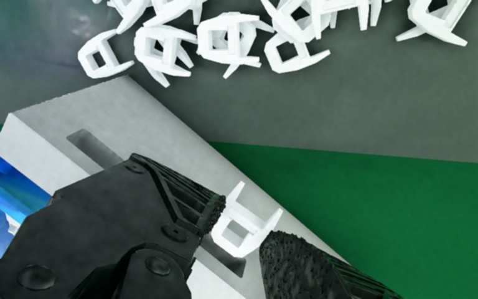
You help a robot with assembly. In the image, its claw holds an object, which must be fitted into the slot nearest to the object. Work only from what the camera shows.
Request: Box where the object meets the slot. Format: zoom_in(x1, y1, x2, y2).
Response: zoom_in(170, 139, 330, 299)
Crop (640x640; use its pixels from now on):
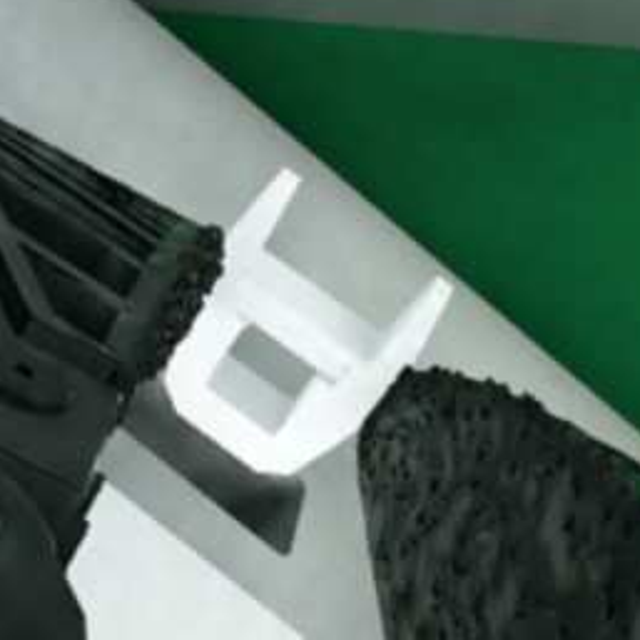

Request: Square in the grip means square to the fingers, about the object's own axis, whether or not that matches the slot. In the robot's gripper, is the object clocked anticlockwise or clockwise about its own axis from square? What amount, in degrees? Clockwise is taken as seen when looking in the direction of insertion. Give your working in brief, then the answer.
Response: Across its leading end, its midline runs from (173, 387) to (279, 466)
Square in the fingers, that would run from (169, 394) to (282, 458)
So it's rolled about 11° clockwise
So: 11 degrees clockwise

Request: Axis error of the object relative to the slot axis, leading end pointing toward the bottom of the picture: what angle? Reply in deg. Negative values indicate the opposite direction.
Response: 11

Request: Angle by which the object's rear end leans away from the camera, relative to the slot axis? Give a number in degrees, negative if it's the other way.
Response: -3

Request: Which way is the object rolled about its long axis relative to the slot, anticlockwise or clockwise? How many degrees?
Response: 9 degrees clockwise

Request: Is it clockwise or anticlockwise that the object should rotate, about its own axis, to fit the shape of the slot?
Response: Anticlockwise
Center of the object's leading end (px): (226, 426)
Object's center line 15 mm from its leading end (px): (290, 336)
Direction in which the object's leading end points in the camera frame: [-0.47, 0.77, 0.43]
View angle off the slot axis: 50 degrees
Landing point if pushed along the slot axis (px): (202, 446)
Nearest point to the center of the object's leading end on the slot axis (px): (229, 427)
